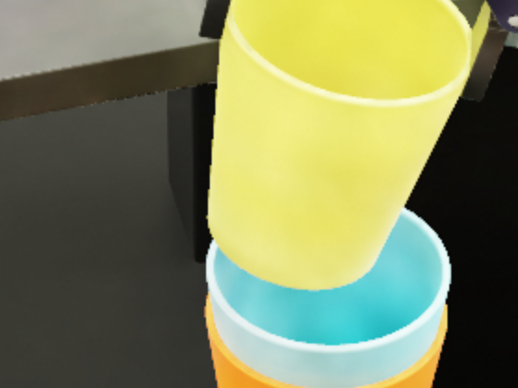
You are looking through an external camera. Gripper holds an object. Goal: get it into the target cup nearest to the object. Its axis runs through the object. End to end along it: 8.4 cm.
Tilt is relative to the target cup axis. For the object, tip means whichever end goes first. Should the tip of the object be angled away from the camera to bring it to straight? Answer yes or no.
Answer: yes
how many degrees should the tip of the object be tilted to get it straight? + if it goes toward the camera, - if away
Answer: -3°
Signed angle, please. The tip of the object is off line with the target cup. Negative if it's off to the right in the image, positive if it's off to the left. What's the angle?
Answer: 11°
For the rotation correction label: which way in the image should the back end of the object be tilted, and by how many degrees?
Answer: Left, 11°
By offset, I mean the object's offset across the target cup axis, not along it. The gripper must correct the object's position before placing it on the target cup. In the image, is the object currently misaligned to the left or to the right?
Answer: To the left
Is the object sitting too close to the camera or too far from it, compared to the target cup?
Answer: Too close
